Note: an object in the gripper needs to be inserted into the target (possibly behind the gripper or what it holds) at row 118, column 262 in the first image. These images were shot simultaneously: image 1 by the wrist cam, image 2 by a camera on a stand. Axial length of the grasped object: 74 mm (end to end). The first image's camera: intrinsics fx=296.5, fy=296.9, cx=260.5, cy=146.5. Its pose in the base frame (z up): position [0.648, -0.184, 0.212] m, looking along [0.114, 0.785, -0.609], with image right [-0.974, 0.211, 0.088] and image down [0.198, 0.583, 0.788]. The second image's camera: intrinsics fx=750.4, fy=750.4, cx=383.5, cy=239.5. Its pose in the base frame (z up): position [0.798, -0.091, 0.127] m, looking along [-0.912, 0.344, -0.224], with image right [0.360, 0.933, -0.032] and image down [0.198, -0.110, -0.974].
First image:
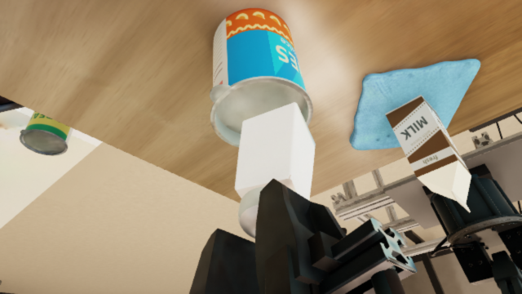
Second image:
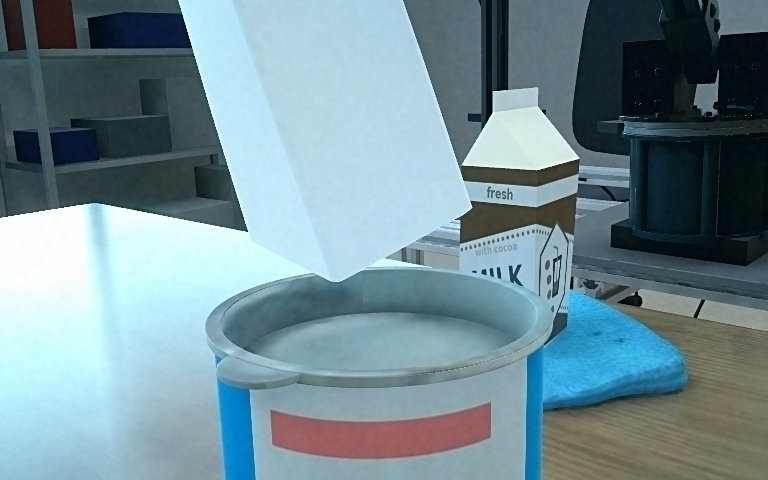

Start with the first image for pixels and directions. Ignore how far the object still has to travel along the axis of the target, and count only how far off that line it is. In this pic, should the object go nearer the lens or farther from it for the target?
Farther
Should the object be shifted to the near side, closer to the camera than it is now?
No
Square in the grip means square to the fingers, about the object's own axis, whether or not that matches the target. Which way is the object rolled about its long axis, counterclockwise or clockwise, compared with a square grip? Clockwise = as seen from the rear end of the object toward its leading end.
Clockwise
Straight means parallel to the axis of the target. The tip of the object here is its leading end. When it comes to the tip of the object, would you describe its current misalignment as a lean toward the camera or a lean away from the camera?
Away
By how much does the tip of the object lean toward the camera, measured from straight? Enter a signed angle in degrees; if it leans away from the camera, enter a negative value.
-17°
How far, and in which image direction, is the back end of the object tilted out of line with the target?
9° to the left
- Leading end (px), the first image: [278, 132]
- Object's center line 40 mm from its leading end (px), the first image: [274, 176]
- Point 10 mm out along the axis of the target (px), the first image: [263, 130]
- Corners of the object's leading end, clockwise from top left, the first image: [239, 120], [298, 100], [315, 144], [261, 159]
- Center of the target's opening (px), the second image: [378, 310]
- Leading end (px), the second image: [355, 227]
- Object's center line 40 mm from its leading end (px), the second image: [292, 32]
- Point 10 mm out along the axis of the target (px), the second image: [377, 260]
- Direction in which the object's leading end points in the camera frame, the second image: [0.27, 0.87, 0.43]
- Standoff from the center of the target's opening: 15.2 mm
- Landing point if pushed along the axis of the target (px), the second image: [358, 298]
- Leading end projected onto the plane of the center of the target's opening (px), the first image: [275, 114]
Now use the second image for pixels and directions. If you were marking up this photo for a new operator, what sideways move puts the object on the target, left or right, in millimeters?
Right, 4.0 mm
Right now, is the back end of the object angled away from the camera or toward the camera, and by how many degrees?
Toward the camera, 13 degrees
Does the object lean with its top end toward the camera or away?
toward
